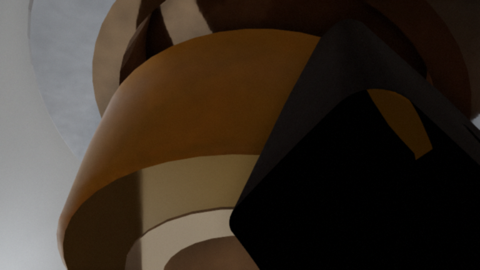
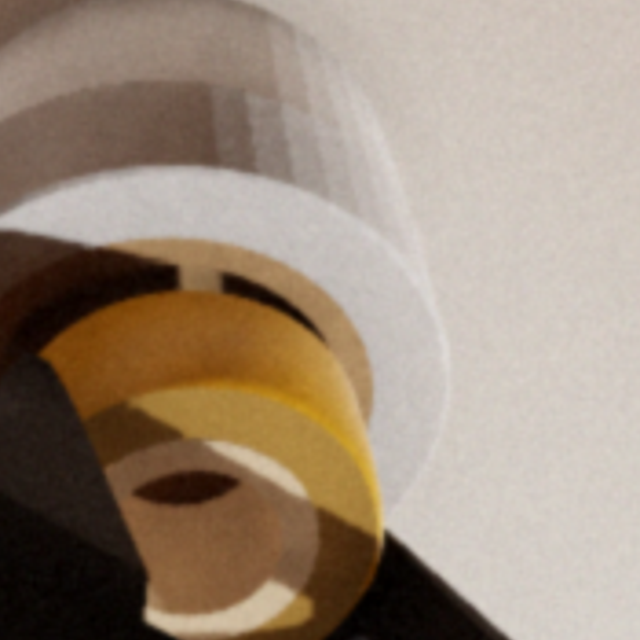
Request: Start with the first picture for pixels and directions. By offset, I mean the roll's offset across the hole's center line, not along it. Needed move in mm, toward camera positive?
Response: 2 mm
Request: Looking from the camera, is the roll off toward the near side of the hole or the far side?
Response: Far side
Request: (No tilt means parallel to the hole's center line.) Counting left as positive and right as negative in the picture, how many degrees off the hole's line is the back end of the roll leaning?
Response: -6.8°
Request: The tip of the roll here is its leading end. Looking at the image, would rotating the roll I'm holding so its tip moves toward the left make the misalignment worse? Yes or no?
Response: Yes
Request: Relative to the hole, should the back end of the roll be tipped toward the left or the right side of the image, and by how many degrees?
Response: Toward the left side, 6.8 degrees
